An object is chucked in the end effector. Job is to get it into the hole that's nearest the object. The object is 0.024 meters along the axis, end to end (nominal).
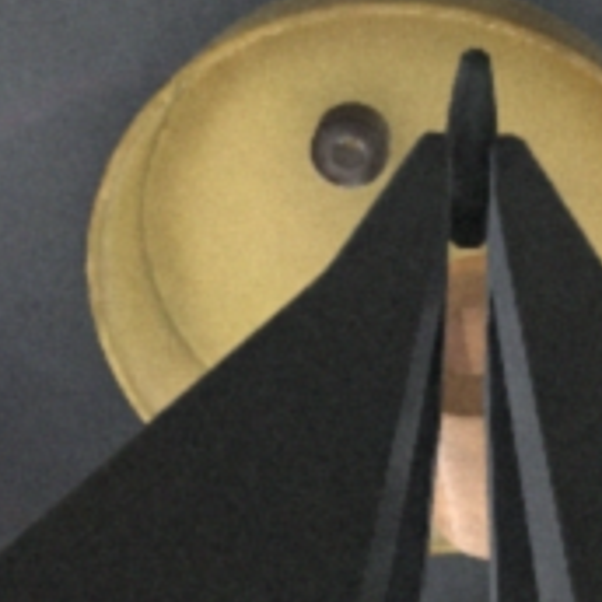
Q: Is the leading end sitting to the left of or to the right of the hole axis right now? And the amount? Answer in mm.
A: right, 1.1 mm

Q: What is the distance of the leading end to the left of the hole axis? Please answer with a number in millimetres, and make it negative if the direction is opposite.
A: -1.1

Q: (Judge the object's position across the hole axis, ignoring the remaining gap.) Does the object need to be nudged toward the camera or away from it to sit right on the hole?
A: Toward it

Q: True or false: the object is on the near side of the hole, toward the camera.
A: False

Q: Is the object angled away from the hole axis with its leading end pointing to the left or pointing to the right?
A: left

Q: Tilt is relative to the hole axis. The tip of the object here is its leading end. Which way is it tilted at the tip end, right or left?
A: left
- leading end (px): (467, 233)
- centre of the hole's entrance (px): (475, 339)
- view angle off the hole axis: 37 deg
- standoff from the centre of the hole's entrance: 13.1 mm
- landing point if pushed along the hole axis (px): (481, 315)
